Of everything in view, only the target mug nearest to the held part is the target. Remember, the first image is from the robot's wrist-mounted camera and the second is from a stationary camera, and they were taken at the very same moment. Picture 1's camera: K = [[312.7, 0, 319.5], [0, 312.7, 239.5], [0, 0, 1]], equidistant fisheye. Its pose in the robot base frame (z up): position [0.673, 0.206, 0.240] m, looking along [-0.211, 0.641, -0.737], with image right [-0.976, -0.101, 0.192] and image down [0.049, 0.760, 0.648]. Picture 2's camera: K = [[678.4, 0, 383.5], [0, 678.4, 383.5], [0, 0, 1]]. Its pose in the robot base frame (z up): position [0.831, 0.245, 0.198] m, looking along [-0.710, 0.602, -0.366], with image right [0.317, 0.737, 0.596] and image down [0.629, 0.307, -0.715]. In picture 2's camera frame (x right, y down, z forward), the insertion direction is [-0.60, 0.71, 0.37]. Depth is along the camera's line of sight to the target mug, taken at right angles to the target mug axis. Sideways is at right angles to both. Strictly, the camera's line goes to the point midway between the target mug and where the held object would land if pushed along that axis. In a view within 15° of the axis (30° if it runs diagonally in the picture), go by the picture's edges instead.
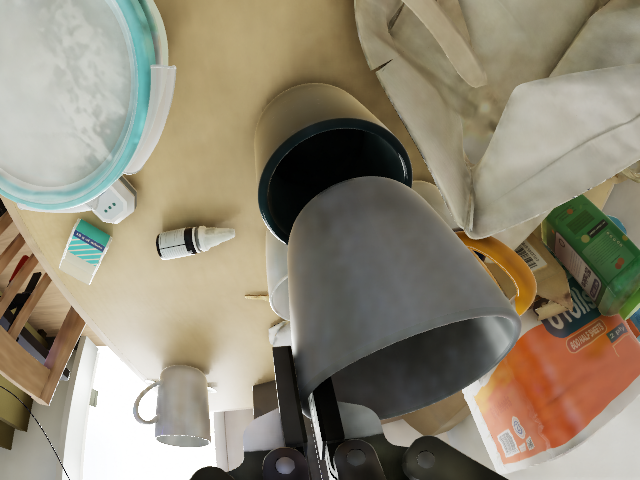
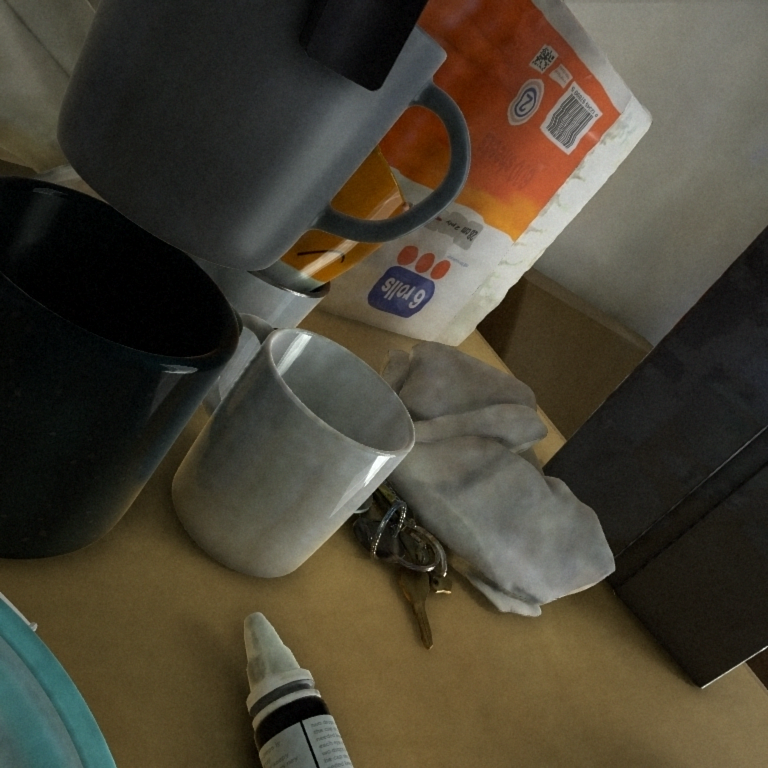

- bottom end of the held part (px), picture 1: [359, 237]
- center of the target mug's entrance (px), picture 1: [339, 196]
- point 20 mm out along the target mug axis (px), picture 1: [348, 216]
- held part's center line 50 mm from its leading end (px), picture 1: [390, 312]
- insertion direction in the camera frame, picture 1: [-0.19, -0.65, 0.74]
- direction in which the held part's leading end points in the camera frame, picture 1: [-0.18, -0.65, 0.74]
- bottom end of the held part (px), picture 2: [174, 195]
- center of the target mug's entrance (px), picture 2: [114, 266]
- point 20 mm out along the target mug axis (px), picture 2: [142, 216]
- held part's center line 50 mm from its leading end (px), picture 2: [257, 57]
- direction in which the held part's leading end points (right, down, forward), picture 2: [-0.60, 0.71, 0.38]
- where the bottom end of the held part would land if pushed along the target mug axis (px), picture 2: [132, 266]
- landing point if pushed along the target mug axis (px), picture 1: [345, 205]
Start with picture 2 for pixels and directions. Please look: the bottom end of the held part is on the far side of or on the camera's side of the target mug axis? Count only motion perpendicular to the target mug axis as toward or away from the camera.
far side
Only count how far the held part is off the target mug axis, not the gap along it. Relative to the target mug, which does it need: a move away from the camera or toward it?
toward
